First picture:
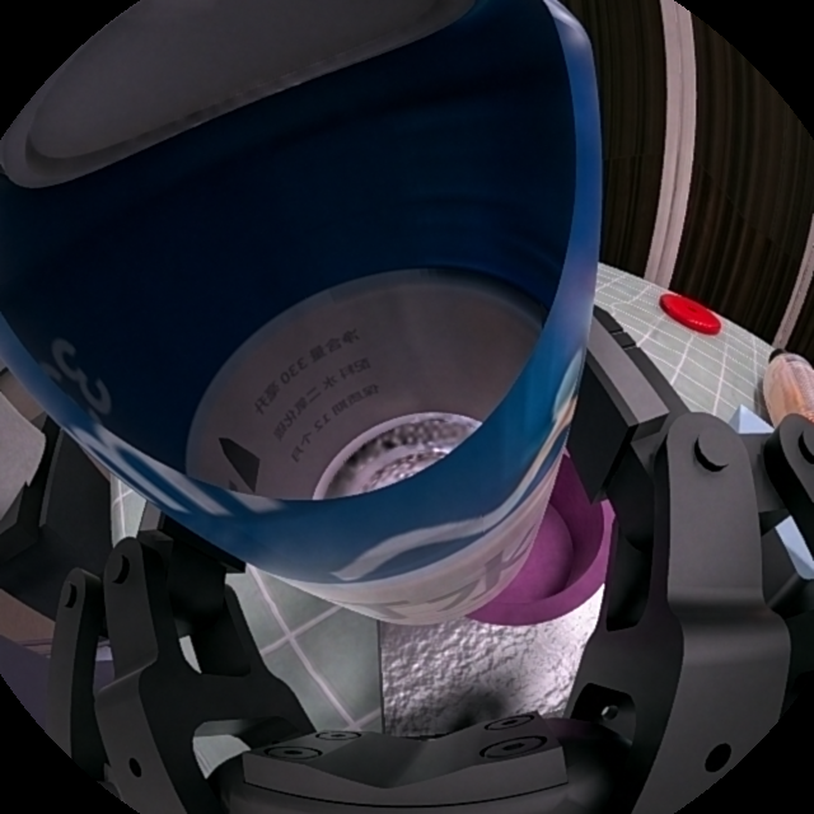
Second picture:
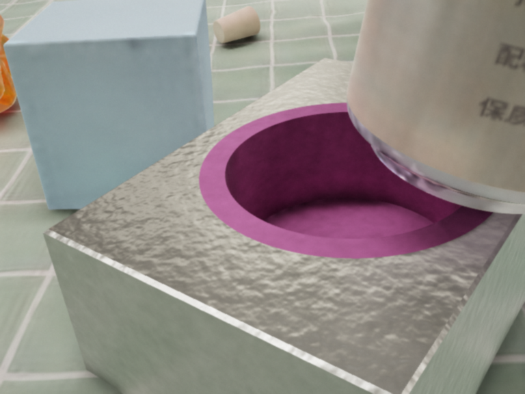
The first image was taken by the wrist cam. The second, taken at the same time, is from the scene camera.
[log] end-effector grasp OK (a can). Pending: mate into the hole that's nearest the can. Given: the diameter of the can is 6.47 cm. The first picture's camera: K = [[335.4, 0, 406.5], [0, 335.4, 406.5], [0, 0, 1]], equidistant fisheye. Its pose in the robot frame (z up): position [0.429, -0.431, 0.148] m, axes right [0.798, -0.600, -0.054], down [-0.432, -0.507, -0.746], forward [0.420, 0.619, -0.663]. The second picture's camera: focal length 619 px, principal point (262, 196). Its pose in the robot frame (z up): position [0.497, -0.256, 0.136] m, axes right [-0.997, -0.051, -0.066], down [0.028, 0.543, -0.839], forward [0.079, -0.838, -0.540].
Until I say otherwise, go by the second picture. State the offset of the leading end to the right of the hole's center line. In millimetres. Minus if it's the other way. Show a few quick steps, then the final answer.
Leading end at (467, 156), hole at (347, 164)
Gap along the axis ≈ 8.4 mm
Pushed straight in, it lands at (463, 185)
Its miss has a component of 116.8 px to the right
Scale that way ≈ 3.88 px/mm
Offset = 116.8 / 3.88 = 30.1 mm
Answer: 30.1

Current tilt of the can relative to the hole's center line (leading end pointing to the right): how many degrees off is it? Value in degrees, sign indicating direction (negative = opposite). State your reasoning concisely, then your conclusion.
Leading end at (467, 156)
30 mm back along its center line: (510, 39)
If it were straight, that would be at (482, 37)
The difference has a component of 28.2 px to the right
At about 4.8 px/mm, that's 28.2 / 4.8 = 5.9 mm
Its tail end leans asin(5.9 / 30) = 11° that way, so its leading end points to the left
Answer: -11

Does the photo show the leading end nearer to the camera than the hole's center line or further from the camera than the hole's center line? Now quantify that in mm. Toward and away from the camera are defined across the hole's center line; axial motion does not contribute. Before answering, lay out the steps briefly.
The second picture: leading end at (467, 156), hole at (347, 164)
The first picture: leading end at (424, 519), hole at (512, 506)
Let g be the gap along the axis, d the offset away from the second picture's camera, and s the offset to the right in the second picture
s ≈ 30.1 mm
In the second picture it looks 2.2 mm out along the axis: 0.87 g + 0.5 d - 0.05 s = 2.2
In the first picture it looks -23.0 mm across the axis (right is positive): 0.82 d - 0.57 s = -23.0
Solving: g = 8.4 mm, d = -7.1 mm
Answer: 7.1 mm nearer
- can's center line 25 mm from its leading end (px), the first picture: (405, 479)
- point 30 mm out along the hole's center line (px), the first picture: (532, 448)
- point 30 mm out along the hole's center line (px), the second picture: (348, 59)
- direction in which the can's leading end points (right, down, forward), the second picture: [-0.13, 0.82, 0.55]
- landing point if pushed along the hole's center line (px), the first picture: (424, 532)

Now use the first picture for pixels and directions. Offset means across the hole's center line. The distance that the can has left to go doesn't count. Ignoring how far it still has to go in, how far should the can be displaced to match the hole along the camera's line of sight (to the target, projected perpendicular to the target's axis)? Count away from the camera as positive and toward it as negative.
+15.4 mm

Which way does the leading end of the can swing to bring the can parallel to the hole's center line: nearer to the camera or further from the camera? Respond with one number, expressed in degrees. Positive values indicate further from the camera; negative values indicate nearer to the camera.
-9

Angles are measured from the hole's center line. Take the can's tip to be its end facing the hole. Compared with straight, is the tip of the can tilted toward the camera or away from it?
The tip is tilted 9° away from the camera.
